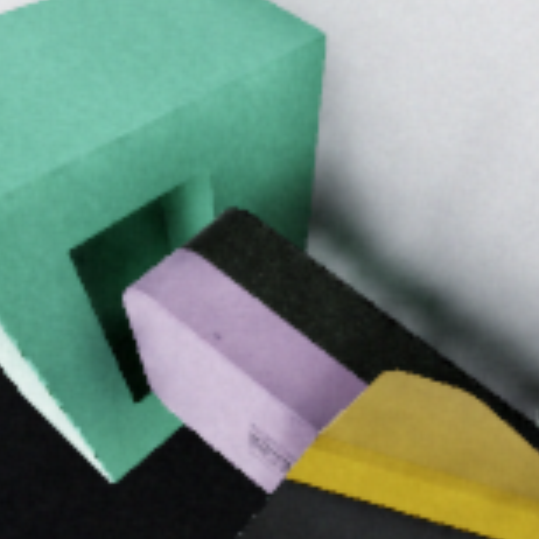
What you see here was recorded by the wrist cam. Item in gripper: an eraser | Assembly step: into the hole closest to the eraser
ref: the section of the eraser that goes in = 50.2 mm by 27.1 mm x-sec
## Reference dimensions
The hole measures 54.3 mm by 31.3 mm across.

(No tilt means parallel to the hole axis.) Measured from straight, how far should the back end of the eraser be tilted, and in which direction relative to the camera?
6°, toward the camera
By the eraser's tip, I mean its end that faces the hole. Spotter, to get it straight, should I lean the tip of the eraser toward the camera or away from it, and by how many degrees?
Away from the camera, 6°
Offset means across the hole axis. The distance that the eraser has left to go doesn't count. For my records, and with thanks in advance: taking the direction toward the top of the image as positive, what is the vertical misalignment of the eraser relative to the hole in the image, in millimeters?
+1.6 mm
